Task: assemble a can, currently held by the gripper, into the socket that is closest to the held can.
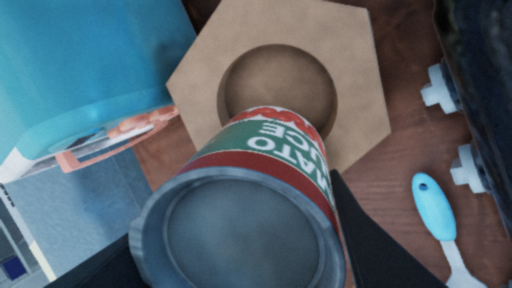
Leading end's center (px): (268, 160)
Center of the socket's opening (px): (275, 108)
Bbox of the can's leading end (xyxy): [215, 105, 325, 208]
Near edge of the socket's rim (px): (292, 45)
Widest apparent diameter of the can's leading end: 111 px
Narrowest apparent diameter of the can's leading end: 101 px
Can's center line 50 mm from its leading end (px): (253, 208)
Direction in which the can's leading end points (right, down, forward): [0.17, -0.34, 0.93]
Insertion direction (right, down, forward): [0.16, -0.40, 0.90]
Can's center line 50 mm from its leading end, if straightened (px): (255, 215)
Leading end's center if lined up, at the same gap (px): (273, 111)
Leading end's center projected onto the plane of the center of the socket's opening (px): (270, 155)
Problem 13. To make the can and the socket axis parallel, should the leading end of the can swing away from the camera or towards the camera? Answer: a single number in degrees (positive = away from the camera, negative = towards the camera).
-4
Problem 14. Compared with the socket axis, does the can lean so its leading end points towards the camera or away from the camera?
Away
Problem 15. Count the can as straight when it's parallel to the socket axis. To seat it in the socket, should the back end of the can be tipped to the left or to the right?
right
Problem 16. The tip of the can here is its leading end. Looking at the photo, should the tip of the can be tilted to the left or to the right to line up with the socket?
To the left.
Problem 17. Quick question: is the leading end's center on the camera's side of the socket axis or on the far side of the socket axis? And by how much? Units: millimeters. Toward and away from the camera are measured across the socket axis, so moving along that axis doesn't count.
Far side, 29.5 mm
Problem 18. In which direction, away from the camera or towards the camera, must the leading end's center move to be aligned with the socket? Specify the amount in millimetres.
Towards, 29.5 mm
